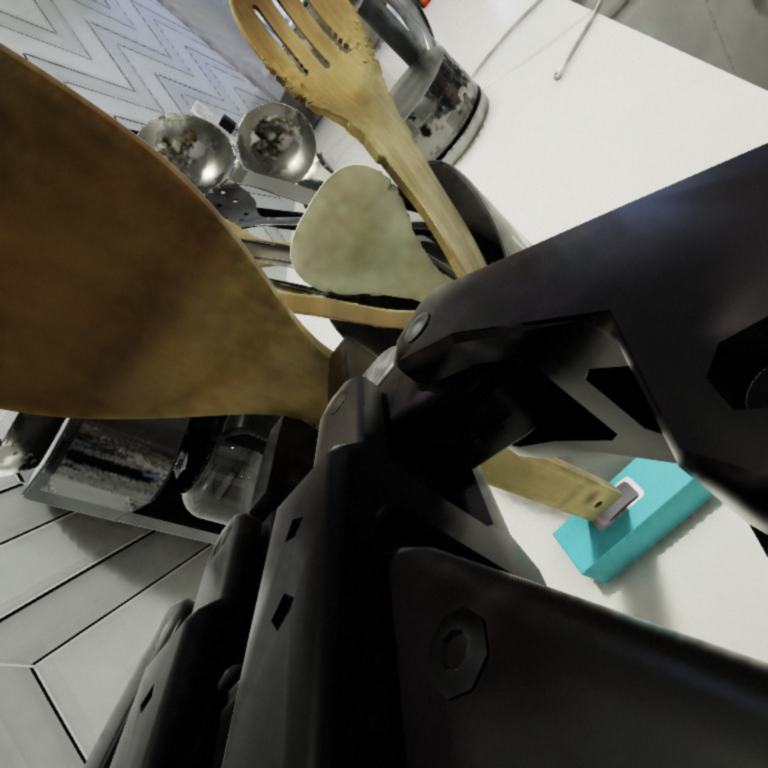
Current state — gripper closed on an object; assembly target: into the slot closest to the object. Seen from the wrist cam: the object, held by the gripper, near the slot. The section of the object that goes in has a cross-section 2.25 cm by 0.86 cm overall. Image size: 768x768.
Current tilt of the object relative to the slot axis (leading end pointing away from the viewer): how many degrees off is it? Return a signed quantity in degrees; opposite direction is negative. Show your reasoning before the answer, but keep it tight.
If it were straight, the object would be seen about 28° from end-on
It's seen about 23° from end-on
Its rear end leans 28 - 23 = 5° toward the viewer, so its leading end points away from the viewer
Answer: 5

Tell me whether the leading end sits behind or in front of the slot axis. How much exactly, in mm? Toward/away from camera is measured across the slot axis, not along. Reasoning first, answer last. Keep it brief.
Leading end at [603, 503], slot at [613, 503]
Gap along the axis ≈ 1.3 mm
Pushed straight in, it lands at [604, 503]
Its miss has a component of 7.5 px away from the viewer
Scale that way ≈ 1.91 px/mm
Offset = 7.5 / 1.91 = 3.9 mm
Answer: 3.9 mm behind

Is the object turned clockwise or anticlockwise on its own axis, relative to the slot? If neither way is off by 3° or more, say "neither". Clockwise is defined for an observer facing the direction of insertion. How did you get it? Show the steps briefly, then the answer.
Across its leading end, its midline runs from [590, 515] to [617, 491]
Matched to the slot, that would run from [590, 515] to [617, 490]
So it's rolled about 0°
Answer: neither

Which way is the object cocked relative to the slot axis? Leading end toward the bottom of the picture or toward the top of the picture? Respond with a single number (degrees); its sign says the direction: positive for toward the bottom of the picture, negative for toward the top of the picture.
-3

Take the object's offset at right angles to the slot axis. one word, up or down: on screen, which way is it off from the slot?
down

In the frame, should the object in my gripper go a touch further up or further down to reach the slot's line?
up

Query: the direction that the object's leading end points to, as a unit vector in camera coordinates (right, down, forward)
[0.71, 0.34, 0.62]

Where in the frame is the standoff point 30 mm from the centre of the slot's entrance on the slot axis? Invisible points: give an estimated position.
[585, 487]

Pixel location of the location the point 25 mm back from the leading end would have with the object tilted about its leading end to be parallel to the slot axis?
[580, 489]
